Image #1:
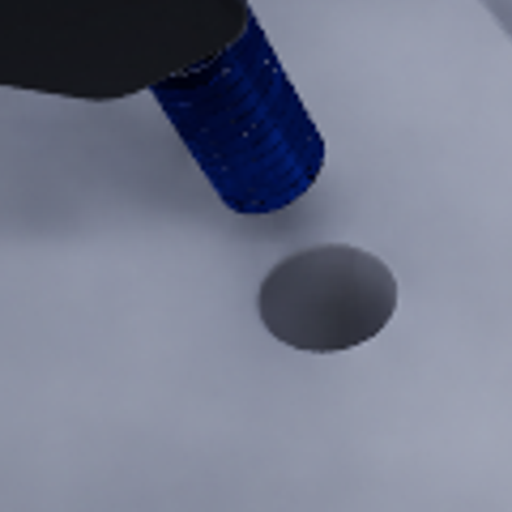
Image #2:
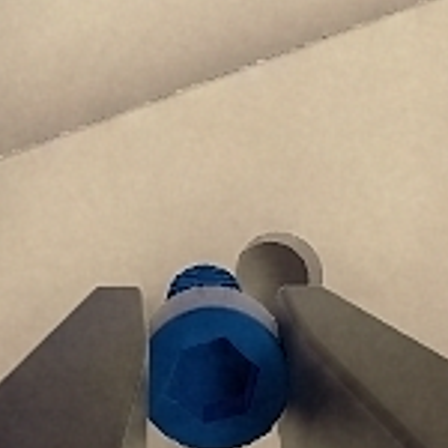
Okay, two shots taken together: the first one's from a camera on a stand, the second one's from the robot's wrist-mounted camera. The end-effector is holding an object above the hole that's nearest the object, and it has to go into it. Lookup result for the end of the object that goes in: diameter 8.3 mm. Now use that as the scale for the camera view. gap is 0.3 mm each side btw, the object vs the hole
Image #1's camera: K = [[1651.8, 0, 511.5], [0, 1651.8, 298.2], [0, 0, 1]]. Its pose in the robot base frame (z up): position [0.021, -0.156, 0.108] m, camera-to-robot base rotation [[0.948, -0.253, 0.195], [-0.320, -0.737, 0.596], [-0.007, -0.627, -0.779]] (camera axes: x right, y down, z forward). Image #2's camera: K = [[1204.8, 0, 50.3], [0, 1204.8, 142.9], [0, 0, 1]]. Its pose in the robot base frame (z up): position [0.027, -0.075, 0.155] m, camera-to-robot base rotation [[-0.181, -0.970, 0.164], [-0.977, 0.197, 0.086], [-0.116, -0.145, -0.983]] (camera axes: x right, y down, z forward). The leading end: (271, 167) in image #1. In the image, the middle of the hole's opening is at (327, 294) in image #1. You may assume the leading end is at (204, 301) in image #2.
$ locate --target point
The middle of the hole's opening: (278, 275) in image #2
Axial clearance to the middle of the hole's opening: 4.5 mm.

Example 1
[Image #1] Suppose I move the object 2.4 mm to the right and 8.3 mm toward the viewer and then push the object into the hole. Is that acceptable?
Not yet. Tilt the object's back end 14.8° to the right, pivoting on its leading end. Then make that move, and push it straight in.
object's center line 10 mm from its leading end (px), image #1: (212, 69)
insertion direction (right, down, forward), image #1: [0.01, 0.63, 0.78]
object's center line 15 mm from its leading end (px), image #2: (210, 339)
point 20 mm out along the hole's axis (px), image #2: (294, 267)
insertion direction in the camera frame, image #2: [0.12, 0.14, 0.98]
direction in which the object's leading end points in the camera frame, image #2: [0.09, -0.11, 0.99]
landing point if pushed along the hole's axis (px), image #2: (204, 301)
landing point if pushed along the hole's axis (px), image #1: (278, 211)

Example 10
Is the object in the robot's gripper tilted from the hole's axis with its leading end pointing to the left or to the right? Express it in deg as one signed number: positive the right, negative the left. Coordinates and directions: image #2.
-1.0

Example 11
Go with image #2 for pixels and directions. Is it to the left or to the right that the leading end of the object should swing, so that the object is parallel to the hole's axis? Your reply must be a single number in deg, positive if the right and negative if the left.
1.0
